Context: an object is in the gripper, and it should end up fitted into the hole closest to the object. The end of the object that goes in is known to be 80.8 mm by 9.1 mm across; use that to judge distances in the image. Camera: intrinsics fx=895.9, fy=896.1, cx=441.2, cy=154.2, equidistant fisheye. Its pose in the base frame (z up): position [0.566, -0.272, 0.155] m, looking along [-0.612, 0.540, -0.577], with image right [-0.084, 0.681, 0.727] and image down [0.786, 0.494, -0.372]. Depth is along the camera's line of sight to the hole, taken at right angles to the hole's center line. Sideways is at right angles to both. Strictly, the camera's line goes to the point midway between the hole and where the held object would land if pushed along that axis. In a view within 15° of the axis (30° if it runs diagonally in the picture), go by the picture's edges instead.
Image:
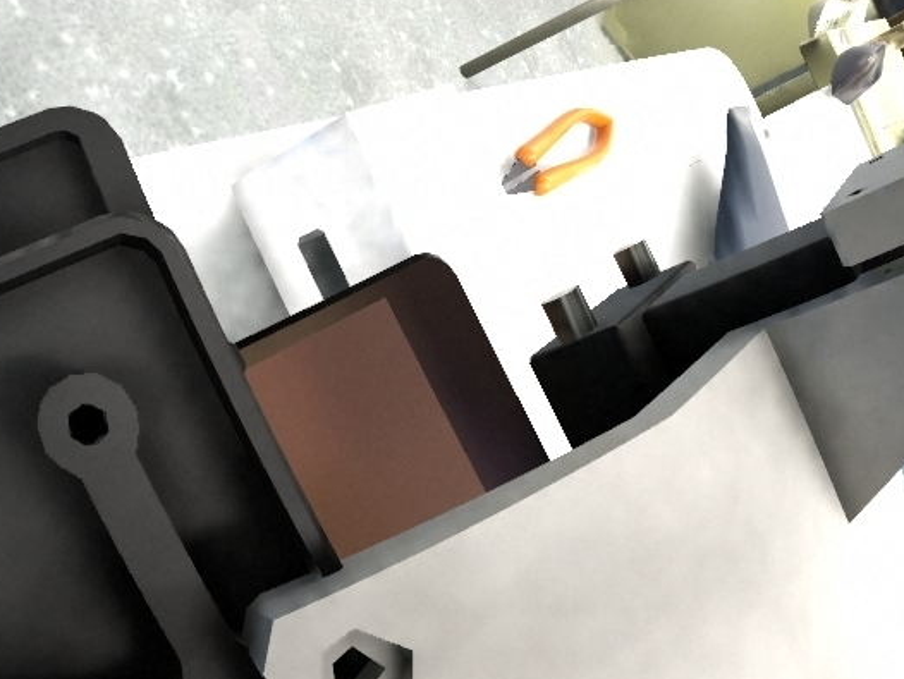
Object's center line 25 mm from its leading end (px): [440, 461]
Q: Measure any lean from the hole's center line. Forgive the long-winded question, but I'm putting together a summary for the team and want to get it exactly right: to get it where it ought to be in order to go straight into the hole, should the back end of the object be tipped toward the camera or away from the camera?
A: Toward
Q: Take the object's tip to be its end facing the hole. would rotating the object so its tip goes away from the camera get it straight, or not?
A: yes
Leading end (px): [513, 407]
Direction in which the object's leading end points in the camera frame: [0.64, -0.25, 0.72]
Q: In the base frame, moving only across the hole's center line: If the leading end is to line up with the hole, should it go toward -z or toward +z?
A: -z
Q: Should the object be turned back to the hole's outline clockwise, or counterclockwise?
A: clockwise
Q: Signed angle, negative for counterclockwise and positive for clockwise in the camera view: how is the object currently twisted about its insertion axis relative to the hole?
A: -2.2°
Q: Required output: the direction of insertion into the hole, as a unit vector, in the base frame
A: [-0.71, 0.70, 0.00]
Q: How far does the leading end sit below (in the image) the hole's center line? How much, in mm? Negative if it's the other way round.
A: 24
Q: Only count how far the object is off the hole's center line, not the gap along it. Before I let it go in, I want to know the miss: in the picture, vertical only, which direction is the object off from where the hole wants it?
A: Down
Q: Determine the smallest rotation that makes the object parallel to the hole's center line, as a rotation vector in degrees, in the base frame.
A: [-6, -6, 1]
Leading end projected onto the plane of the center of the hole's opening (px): [516, 404]
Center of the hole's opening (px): [380, 382]
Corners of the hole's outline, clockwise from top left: [294, 239], [321, 226], [467, 520], [436, 525]
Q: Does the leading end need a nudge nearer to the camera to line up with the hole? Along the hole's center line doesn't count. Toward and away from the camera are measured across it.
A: No
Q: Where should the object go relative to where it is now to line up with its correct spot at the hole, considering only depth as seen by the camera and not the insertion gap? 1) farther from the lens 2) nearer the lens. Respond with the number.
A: 1
